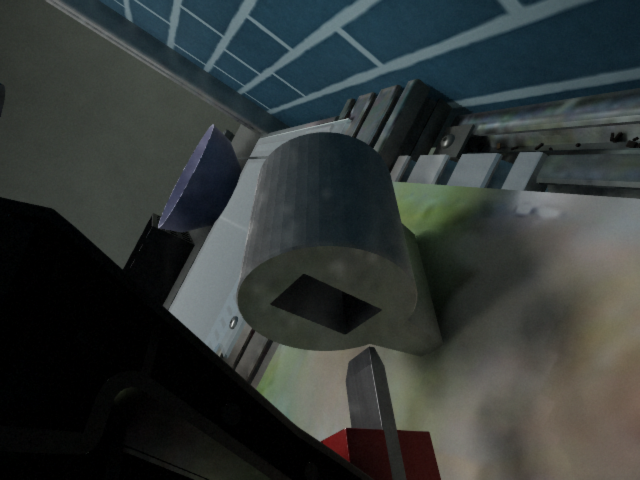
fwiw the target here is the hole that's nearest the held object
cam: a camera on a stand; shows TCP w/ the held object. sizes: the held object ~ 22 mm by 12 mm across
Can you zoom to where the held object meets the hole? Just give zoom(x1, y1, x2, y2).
zoom(200, 190, 490, 480)
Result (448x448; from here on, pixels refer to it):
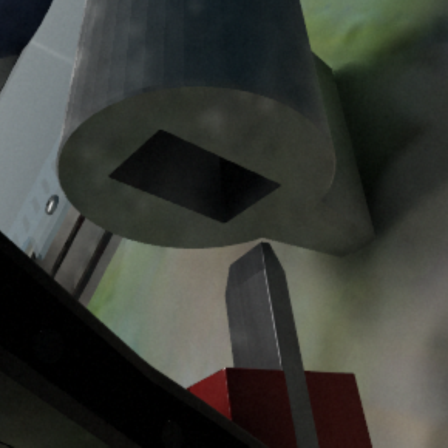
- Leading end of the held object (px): (249, 253)
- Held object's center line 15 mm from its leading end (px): (264, 351)
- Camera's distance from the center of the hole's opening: 10.2 cm
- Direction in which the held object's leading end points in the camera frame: [-0.08, -0.77, 0.64]
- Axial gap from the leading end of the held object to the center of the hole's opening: 11.0 mm
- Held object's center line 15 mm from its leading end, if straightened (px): (257, 348)
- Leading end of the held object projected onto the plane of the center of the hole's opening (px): (243, 196)

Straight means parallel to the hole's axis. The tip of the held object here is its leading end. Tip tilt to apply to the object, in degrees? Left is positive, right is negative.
-4°

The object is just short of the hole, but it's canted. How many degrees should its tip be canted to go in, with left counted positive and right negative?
-4°

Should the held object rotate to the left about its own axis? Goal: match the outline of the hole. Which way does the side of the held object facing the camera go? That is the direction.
No

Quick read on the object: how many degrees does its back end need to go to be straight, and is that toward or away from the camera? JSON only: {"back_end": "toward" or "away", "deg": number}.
{"back_end": "toward", "deg": 6}

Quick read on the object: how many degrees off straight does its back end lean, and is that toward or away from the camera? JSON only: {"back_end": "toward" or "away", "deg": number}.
{"back_end": "away", "deg": 6}

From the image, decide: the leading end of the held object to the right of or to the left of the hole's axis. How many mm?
Right, 8.2 mm

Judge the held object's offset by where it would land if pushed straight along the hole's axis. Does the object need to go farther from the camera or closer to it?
Closer to the camera, by 5.5 mm.
